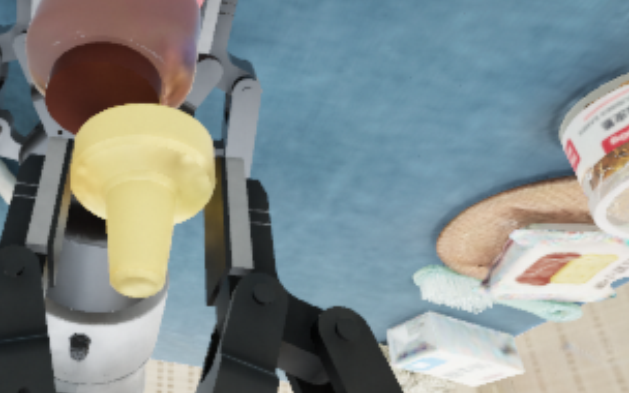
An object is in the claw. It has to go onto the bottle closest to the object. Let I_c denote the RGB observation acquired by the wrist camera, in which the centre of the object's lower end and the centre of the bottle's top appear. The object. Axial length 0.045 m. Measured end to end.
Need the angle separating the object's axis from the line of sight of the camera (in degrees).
50

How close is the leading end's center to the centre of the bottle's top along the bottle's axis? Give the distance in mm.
14.6 mm

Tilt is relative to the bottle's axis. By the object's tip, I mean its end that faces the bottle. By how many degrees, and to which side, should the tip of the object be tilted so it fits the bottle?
3° to the right

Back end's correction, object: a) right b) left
b

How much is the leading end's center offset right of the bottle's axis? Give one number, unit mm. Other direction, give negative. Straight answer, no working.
14.7

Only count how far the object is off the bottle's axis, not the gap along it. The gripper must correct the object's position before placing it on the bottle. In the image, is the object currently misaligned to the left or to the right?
To the right

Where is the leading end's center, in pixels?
x=143, y=152

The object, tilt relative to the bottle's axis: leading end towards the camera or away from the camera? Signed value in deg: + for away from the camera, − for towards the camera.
1

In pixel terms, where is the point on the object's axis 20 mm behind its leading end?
x=139, y=207

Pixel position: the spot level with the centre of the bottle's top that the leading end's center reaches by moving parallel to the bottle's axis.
x=147, y=116

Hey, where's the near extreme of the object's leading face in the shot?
x=154, y=102

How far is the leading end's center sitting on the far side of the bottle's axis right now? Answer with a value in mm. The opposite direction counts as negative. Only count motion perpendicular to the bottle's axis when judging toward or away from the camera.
1.1

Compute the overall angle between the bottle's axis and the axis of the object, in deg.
3
